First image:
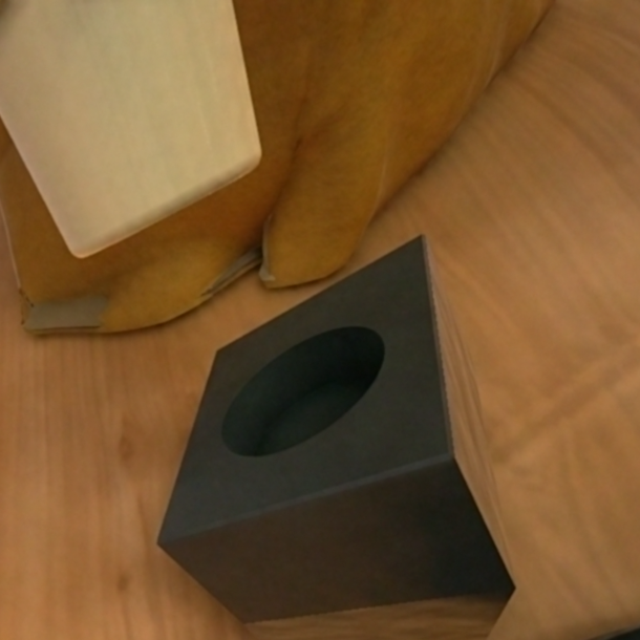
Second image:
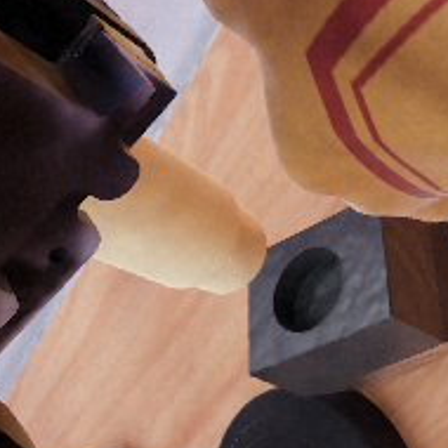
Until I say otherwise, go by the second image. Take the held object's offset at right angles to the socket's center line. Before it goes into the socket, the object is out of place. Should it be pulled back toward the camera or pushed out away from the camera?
Pulled back
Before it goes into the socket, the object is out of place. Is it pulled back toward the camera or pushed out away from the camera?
Pushed out
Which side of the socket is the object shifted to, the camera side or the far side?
The far side, 2.0 mm.
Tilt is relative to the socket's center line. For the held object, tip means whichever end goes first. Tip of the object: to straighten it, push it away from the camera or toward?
Toward
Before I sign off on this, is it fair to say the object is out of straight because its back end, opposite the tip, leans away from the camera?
No
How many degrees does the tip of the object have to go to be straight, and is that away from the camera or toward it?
17°, toward the camera
